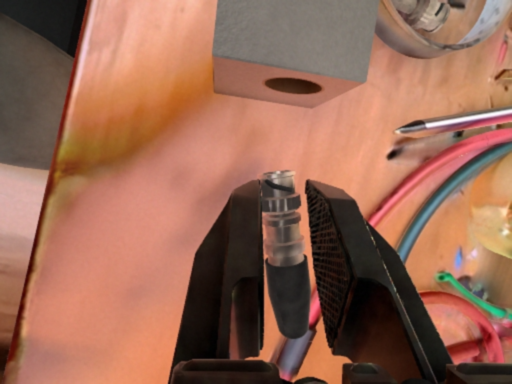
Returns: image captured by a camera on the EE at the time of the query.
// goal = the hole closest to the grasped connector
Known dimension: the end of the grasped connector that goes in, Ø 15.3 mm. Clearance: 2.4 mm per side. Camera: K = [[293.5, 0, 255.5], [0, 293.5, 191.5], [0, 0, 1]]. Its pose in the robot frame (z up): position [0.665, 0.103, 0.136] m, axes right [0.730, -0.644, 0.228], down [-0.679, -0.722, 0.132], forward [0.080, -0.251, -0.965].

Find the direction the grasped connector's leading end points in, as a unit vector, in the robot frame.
[0.57, 0.82, -0.02]
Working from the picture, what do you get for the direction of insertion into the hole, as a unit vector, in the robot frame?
[0.75, 0.66, 0.00]
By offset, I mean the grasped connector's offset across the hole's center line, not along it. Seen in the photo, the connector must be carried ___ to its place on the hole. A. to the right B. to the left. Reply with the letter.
A
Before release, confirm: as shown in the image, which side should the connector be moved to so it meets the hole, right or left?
Right
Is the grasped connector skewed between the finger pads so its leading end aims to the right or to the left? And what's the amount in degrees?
Left, 8°
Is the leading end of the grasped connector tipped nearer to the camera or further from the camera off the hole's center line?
Nearer
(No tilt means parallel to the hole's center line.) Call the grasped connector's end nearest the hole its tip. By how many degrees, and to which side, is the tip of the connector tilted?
14° to the left
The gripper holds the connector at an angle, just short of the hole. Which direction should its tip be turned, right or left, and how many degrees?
Right, 14 degrees
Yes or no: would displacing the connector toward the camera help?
No
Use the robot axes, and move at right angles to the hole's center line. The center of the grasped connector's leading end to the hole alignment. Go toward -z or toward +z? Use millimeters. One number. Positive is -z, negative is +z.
4.8
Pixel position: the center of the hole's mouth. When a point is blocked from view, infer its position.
[292, 86]
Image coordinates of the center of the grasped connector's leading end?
[276, 172]
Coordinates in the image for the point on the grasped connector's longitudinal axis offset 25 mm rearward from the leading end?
[284, 242]
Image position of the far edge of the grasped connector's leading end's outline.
[276, 170]
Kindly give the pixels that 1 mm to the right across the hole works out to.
2.9
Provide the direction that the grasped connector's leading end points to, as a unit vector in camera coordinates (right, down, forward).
[-0.12, -0.98, -0.14]
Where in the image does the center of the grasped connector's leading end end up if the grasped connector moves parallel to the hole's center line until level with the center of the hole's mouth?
[288, 81]
